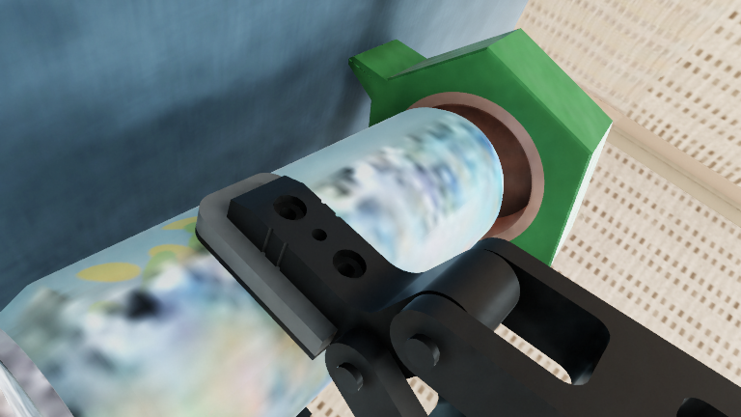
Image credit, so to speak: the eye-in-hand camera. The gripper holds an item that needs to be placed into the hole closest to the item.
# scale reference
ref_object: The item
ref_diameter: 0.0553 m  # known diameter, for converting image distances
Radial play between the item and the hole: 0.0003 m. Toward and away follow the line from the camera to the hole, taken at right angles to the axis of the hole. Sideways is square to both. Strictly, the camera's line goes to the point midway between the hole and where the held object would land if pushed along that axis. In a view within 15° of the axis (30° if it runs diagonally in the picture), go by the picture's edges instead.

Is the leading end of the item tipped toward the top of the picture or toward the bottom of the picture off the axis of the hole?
down

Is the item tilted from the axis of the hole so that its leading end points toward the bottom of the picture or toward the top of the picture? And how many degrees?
down, 5°

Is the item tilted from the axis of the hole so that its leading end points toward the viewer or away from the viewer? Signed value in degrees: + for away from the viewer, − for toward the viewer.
-1

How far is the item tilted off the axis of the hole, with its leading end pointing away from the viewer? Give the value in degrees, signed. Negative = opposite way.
-1

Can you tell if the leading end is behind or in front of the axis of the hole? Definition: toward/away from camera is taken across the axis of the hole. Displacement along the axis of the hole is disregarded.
behind

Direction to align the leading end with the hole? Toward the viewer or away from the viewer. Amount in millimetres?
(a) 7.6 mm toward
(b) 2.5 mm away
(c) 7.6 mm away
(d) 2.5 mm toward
d
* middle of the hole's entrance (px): (459, 174)
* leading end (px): (441, 174)
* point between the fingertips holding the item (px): (218, 291)
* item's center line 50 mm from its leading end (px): (363, 227)
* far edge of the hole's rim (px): (418, 212)
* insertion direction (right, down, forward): [0.53, -0.44, 0.72]
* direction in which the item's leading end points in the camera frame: [0.59, -0.38, 0.71]
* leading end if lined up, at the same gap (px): (454, 179)
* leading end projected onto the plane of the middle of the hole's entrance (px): (447, 169)
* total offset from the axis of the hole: 5.4 mm
